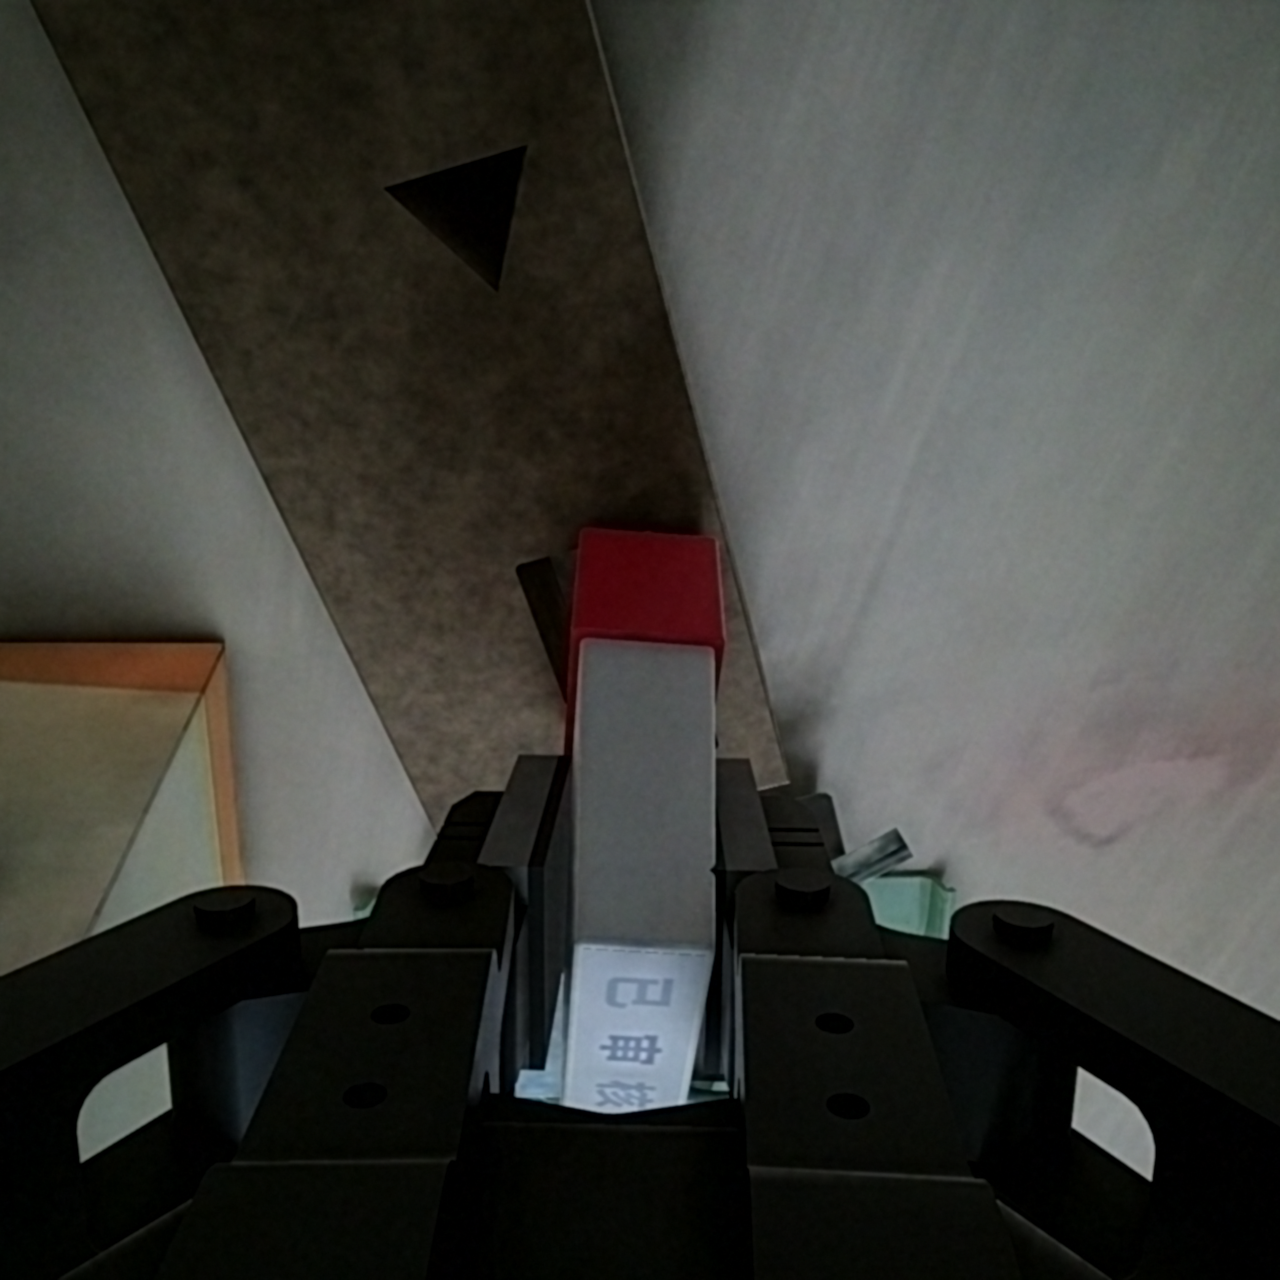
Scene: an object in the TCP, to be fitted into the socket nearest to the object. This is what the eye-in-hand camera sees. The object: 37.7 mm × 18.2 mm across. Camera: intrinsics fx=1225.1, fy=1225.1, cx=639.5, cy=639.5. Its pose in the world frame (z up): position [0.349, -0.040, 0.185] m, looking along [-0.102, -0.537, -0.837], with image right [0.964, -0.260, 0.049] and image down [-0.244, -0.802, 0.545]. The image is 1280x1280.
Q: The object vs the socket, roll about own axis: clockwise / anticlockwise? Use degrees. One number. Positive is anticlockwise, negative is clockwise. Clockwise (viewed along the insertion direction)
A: -20
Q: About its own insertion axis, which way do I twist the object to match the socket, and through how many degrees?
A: Counterclockwise, through 20 degrees.
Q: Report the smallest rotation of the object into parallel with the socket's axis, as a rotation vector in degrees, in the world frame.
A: [-4, 4, 0]
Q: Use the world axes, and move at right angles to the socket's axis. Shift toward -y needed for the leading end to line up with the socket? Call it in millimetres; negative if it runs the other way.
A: 5
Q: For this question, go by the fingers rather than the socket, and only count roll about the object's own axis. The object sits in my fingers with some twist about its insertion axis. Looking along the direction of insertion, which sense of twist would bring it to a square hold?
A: Counterclockwise
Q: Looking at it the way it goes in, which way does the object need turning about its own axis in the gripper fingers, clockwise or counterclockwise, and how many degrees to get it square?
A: 4° counterclockwise
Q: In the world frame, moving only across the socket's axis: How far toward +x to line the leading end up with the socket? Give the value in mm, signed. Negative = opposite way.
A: -4
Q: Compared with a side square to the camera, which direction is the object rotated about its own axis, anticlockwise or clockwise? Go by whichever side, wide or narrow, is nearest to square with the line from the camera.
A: Clockwise
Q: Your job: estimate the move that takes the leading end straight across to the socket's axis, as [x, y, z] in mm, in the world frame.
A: [-3.6, -5.4, 0.0]
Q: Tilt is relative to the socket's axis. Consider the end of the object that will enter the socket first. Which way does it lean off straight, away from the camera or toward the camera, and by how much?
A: Toward the camera, 5°
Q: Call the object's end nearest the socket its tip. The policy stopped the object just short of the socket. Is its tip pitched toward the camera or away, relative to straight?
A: Its tip is pitched toward the camera.
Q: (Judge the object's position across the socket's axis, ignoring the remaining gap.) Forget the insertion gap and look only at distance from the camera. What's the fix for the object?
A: Move it away from the camera.
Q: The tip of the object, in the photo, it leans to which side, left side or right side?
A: right
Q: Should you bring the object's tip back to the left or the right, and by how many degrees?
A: The left, 4°
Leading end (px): [637, 643]
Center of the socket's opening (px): [622, 662]
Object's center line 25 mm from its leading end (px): [635, 768]
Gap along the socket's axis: 5 mm
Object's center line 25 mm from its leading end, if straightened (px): [647, 755]
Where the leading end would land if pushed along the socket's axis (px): [636, 626]
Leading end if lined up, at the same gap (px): [623, 680]
